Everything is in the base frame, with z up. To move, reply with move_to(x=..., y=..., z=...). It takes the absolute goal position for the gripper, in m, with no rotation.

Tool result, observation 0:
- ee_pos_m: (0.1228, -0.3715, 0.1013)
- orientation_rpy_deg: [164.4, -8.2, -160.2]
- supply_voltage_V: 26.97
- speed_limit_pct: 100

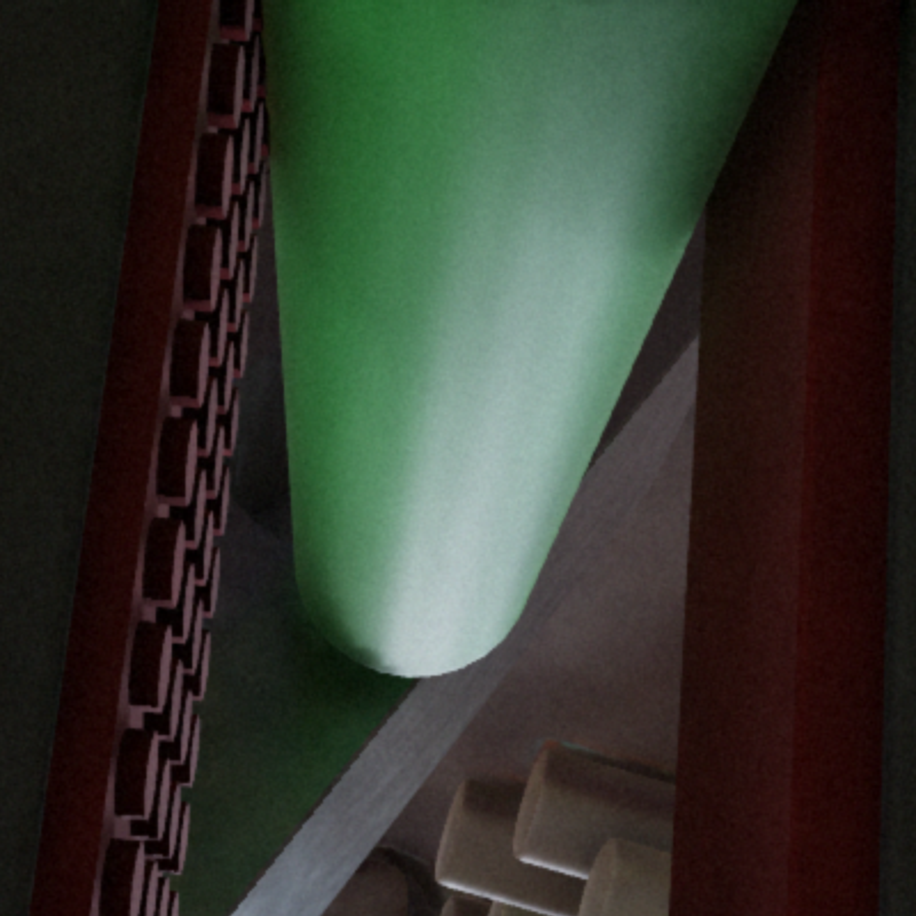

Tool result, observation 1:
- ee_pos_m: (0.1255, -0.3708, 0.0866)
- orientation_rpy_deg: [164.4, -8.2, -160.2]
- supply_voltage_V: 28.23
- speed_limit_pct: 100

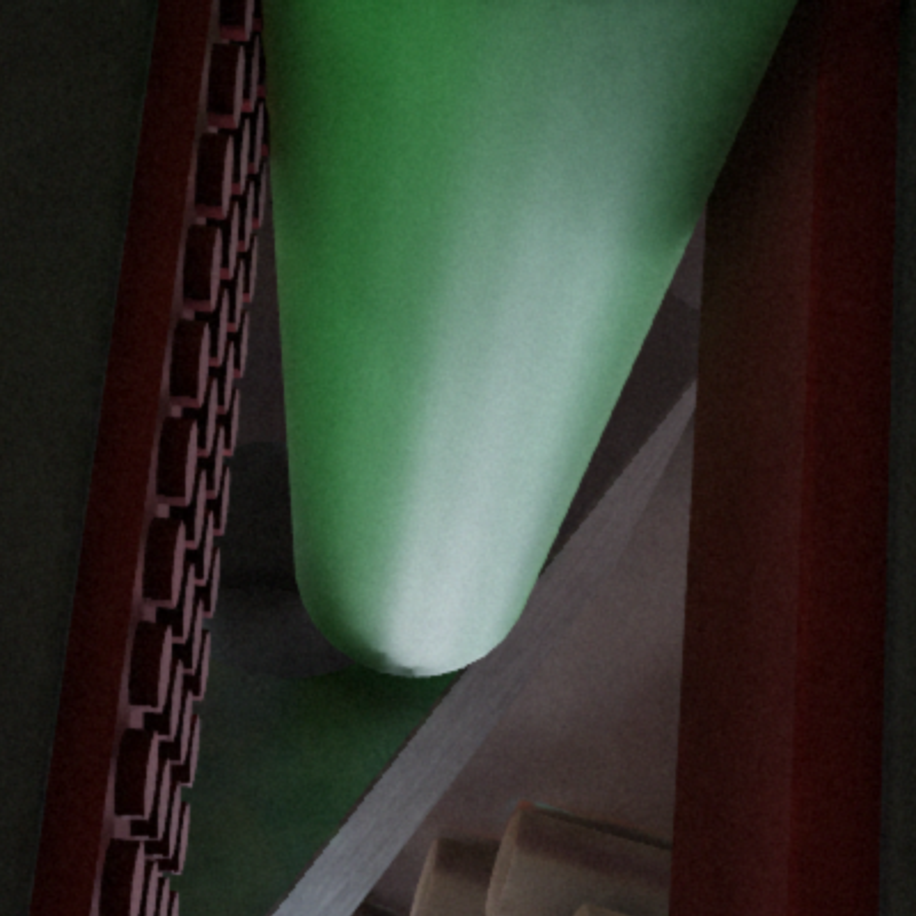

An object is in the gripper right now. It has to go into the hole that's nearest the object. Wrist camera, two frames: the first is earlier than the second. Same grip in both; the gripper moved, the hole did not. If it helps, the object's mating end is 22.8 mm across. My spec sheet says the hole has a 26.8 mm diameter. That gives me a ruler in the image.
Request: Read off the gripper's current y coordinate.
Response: -0.3708
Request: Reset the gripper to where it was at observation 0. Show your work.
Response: Now at (0.1255, -0.3708, 0.0866)
Move by (-0.0027, -0.0007, 0.0147)
x: 0.1255 - 0.0027 = 0.1228
y: -0.3708 - 0.0007 = -0.3715
z: 0.0866 + 0.0147 = 0.1013
Answer: move_to(x=0.1228, y=-0.3715, z=0.1013)
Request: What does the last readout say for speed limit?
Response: 100%
